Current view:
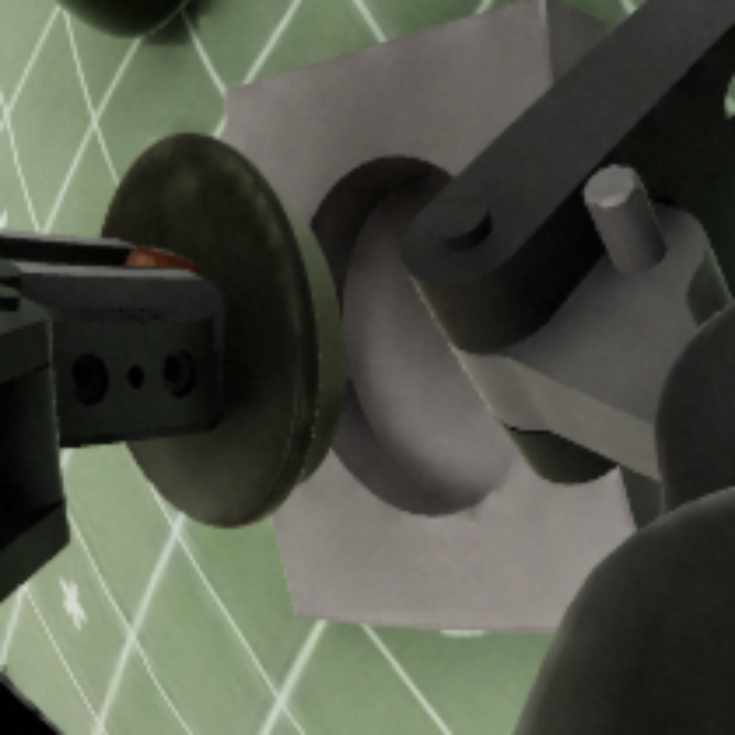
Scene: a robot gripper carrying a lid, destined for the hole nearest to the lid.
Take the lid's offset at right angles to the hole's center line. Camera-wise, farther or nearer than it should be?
Farther

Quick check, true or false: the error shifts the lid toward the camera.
False

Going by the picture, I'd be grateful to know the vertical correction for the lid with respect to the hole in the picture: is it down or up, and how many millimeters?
Up, 1.8 mm

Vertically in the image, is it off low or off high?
Low

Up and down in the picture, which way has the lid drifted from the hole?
Down

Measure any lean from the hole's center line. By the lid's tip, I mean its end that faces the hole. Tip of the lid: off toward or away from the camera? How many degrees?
Away, 2°

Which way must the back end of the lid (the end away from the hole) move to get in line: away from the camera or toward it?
Away from the camera
